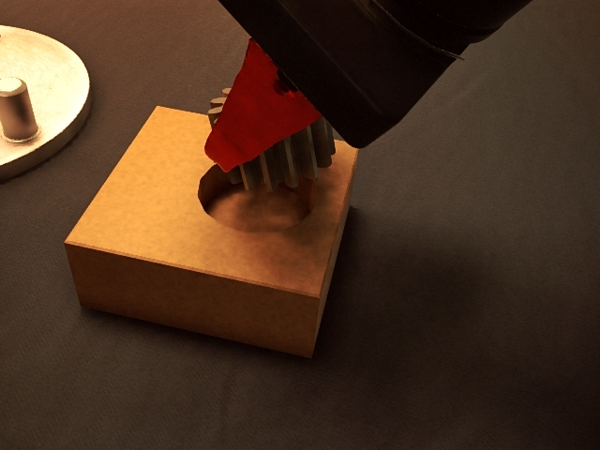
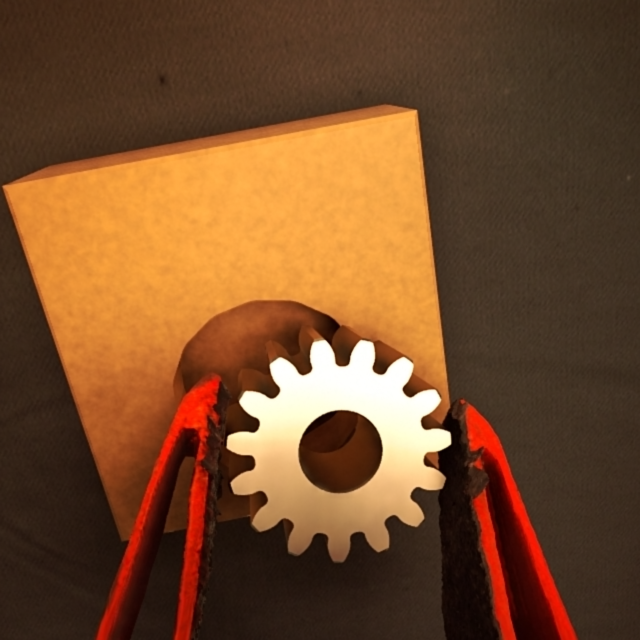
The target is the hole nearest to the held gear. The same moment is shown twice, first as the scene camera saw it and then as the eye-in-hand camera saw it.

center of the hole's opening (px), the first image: x=257, y=190
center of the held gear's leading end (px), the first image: x=279, y=159
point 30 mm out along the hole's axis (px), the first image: x=260, y=124
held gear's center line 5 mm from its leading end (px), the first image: x=276, y=148
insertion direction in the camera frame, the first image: [-0.07, 0.71, 0.70]
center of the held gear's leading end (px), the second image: x=323, y=419
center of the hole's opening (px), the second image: x=271, y=391
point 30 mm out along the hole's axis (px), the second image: x=276, y=461
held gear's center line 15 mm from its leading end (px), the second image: x=333, y=436
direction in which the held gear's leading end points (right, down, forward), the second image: [-0.12, -0.09, 0.99]
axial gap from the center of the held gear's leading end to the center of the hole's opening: 8.1 mm
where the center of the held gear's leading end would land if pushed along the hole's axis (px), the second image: x=320, y=402
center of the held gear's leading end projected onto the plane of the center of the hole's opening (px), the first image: x=278, y=176

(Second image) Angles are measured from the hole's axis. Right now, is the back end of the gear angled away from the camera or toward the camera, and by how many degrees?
Toward the camera, 14 degrees

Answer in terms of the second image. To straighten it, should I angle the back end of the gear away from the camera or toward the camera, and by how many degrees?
Away from the camera, 14 degrees

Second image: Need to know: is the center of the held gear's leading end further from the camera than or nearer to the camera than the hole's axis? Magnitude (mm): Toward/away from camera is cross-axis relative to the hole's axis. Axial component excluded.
4.7 mm further

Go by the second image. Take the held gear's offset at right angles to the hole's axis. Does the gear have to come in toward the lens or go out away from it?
in

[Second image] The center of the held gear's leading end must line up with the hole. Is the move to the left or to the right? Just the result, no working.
left

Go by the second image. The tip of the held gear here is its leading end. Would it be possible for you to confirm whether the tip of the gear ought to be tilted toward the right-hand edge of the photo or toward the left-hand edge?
It ought to be tilted toward the right-hand edge.
